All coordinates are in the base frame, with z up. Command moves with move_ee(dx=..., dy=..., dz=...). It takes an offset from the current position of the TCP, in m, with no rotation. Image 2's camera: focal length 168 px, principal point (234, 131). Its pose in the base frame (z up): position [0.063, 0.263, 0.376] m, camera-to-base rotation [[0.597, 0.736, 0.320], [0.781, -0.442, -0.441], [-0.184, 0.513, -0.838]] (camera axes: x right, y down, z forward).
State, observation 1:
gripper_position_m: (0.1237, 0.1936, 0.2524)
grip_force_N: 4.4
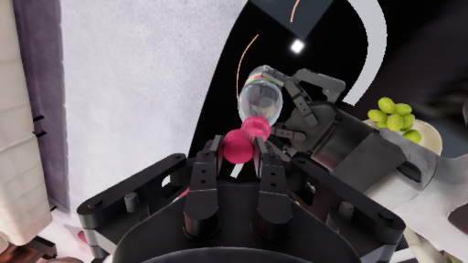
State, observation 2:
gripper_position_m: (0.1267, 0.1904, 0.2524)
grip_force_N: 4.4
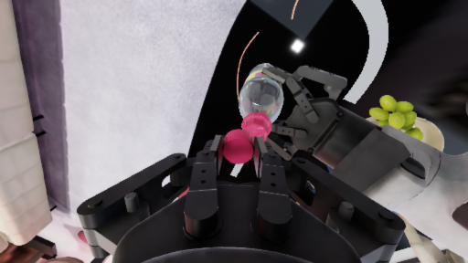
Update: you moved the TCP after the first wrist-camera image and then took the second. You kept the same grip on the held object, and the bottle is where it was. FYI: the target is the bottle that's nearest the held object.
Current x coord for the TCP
0.1267 m

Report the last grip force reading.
4.4 N

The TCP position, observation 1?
(0.1237, 0.1936, 0.2524)

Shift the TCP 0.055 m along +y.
move_ee(dx=0.0000, dy=0.0550, dz=0.0000)
